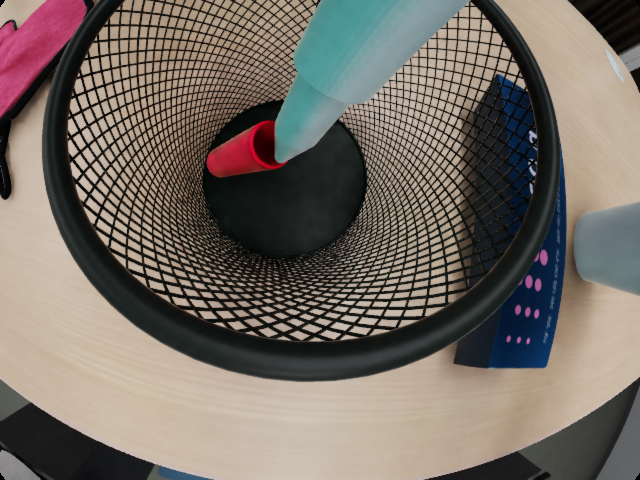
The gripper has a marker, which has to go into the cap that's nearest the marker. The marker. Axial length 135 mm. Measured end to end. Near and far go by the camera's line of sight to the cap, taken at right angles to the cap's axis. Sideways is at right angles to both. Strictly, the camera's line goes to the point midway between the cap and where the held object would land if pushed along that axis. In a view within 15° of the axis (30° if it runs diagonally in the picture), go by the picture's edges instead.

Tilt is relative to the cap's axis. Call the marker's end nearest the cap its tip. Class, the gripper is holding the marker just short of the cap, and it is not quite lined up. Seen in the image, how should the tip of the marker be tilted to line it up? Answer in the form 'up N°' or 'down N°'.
up 24°

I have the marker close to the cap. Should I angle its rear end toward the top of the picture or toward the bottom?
Bottom

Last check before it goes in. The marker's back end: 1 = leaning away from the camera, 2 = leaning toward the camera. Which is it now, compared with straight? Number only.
2

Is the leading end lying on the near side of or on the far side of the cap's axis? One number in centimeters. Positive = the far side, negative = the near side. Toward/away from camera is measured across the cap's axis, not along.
-0.7

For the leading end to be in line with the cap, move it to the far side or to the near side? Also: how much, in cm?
far side, 0.7 cm
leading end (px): (280, 158)
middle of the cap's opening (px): (272, 144)
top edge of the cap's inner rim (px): (266, 123)
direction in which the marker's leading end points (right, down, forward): [-0.39, 0.20, 0.90]
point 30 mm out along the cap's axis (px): (341, 124)
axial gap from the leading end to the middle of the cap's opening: 1.2 cm
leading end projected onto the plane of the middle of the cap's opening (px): (258, 164)
